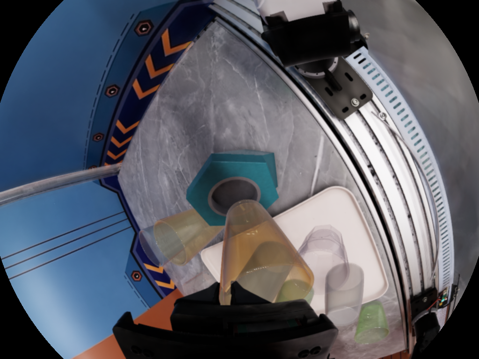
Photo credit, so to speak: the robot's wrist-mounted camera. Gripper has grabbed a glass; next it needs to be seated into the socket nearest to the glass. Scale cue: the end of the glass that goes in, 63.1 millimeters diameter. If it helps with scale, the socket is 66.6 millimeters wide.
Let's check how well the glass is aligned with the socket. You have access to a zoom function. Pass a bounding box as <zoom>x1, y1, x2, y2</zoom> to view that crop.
<zoom>140, 140, 340, 340</zoom>
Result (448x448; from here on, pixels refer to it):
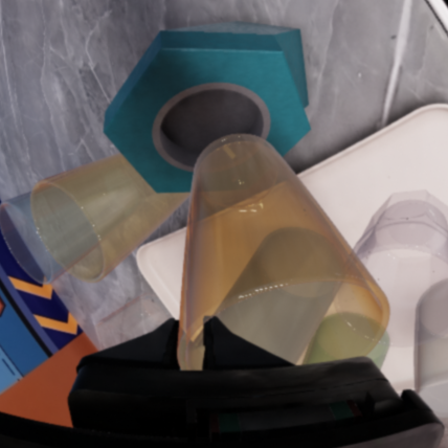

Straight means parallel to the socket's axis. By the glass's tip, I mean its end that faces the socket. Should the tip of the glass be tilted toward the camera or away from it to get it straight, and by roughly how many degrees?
Toward the camera, 18°

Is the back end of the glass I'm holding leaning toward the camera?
Yes.

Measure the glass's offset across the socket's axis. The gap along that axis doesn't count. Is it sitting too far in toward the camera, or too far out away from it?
Too far out away from it

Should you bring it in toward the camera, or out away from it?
In toward the camera

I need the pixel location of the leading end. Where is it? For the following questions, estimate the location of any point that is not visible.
(237, 173)

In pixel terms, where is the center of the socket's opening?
(212, 132)

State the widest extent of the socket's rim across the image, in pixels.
105 px

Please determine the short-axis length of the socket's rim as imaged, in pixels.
77 px

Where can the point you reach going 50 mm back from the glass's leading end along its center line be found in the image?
(250, 217)

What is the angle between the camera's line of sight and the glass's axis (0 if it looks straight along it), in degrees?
31 degrees

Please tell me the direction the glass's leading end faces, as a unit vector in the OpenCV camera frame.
[-0.11, -0.30, 0.95]

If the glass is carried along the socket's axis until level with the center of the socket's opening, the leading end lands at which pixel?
(234, 161)
